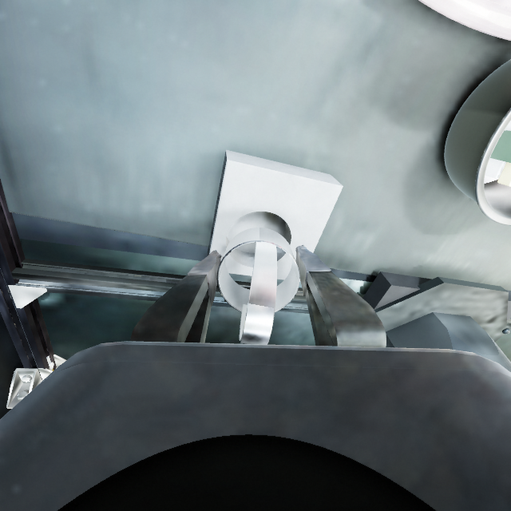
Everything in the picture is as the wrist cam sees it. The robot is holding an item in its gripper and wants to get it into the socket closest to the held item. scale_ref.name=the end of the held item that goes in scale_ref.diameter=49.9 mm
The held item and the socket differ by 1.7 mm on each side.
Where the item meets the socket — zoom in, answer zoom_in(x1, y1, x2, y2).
zoom_in(150, 150, 400, 400)
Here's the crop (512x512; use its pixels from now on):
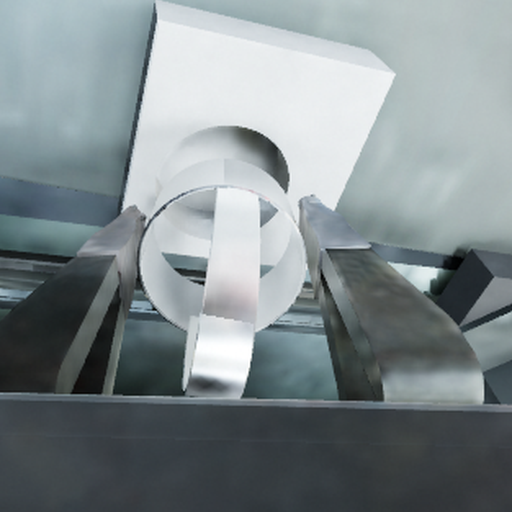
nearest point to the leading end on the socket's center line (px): [233, 228]
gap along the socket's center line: 2.7 cm

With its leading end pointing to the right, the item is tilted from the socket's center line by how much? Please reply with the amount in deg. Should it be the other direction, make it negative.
+5

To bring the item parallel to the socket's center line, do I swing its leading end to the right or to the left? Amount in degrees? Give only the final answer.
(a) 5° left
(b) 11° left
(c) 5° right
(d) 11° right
a
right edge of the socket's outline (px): [289, 172]

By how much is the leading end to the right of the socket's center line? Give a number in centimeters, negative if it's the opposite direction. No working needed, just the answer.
-0.4

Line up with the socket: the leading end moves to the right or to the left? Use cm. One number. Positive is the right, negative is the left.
+0.4
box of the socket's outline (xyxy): [155, 125, 289, 240]
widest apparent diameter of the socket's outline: 135 px
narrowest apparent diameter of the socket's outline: 113 px
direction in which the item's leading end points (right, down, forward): [0.02, -0.35, 0.94]
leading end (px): [222, 227]

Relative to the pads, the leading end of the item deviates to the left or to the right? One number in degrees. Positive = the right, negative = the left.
0
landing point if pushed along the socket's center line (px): [213, 186]
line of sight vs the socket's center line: 33°

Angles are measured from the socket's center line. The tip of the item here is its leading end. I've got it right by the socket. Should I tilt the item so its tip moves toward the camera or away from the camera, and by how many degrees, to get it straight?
Tip toward the camera, 16°

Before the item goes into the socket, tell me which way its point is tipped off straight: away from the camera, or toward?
Away
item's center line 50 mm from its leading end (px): [220, 297]
